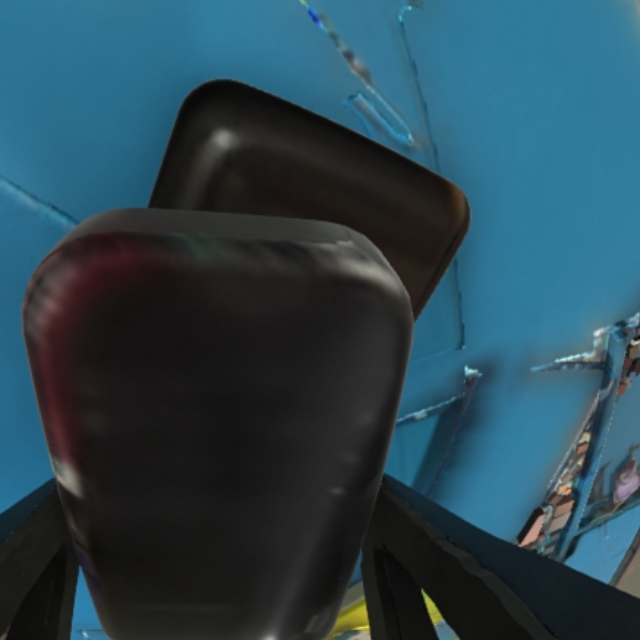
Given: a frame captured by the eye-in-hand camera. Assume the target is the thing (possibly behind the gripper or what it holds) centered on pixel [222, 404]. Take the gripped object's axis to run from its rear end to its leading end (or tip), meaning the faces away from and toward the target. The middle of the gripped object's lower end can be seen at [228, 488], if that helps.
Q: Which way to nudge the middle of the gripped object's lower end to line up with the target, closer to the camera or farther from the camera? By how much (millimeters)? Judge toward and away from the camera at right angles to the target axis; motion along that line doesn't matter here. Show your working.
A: Leading end at [228, 488], target at [222, 404]
Gap along the axis ≈ 20.0 mm
Pushed straight on, it lands at [227, 429]
Its miss has a component of 24.3 px farther from the camera
Scale that way ≈ 3.24 px/mm
Offset = 24.3 / 3.24 = 7.5 mm
Final answer: 7.5 mm closer

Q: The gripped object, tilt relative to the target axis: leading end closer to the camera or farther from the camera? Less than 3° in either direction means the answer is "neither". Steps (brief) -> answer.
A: If it were straight, the gripped object would be seen about 47° from end-on
It's seen about 49° from end-on
Its rear end leans 49 - 47 = 2° farther from the camera, so its leading end points closer to the camera
Final answer: neither

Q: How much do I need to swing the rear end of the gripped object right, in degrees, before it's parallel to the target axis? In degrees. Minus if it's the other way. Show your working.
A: Leading end at [228, 488]
10 mm back along its center line: [230, 525]
If it were straight, that would be at [229, 525]
The difference has a component of 0.8 px right
At about 5.09 px/mm, that's 0.8 / 5.09 = 0.2 mm
Its rear end leans asin(0.2 / 10) = 1° that way, so its leading end points left
Final answer: -1
